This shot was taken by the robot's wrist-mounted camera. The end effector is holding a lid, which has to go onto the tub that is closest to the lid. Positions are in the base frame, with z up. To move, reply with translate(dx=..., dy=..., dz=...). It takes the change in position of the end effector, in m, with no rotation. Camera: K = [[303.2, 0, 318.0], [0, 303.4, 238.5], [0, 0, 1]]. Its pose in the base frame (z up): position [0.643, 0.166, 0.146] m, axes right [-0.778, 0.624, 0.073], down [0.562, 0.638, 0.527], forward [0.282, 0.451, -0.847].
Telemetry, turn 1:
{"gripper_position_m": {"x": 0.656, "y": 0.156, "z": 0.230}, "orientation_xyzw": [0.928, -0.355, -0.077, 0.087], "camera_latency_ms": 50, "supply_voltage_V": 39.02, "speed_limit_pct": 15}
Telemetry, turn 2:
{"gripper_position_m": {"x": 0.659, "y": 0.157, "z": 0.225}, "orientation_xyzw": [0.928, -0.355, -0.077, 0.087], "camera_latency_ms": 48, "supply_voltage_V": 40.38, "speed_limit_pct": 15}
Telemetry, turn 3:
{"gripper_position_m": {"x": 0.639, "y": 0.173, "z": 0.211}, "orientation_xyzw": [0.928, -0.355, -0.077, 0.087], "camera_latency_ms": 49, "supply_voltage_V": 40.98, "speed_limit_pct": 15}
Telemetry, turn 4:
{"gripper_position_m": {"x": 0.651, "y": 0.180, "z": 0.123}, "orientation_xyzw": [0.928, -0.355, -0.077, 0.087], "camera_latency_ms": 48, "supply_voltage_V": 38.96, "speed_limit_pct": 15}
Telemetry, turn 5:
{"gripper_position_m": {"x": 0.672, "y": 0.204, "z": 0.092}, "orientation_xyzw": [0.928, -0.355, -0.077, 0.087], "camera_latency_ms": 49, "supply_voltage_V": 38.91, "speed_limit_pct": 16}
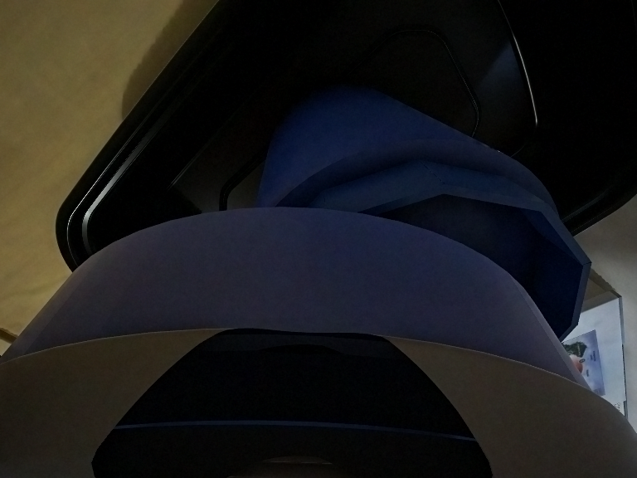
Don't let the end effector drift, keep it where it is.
translate(dx=0.000, dy=0.000, dz=0.000)
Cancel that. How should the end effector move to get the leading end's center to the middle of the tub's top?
translate(dx=-0.017, dy=0.015, dz=-0.009)
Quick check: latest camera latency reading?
49 ms
